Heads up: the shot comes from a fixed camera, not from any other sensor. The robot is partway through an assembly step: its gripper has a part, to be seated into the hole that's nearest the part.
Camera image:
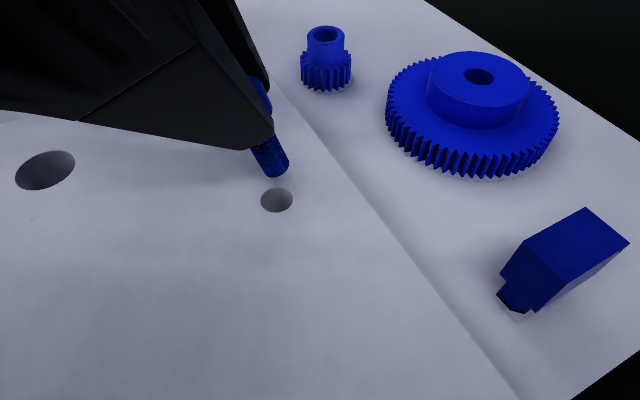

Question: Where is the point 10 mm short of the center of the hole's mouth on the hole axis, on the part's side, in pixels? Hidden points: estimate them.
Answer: (273, 175)

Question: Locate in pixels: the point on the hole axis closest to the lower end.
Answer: (275, 189)

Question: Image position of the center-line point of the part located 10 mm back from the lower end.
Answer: (264, 143)

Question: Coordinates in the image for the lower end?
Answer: (276, 166)

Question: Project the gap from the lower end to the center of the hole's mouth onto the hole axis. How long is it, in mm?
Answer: 4 mm

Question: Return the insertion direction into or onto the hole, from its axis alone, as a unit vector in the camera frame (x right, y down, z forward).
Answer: [0.01, 0.63, 0.78]

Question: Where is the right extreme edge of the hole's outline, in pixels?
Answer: (292, 196)

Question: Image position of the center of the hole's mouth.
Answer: (276, 199)

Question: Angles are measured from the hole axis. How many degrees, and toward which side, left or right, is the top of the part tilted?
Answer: 15 degrees, left

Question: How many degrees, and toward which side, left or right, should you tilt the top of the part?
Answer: 15 degrees, right

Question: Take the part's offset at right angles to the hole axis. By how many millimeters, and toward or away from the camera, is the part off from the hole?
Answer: 9 mm away from the camera.

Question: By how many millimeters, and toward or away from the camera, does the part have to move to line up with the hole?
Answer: 9 mm toward the camera.

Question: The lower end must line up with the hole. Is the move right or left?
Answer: left

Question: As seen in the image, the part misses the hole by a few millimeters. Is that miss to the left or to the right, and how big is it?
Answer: To the right, 1 mm

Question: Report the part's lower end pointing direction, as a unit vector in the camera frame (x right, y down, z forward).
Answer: [0.26, 0.56, 0.79]

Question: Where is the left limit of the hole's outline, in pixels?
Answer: (260, 201)
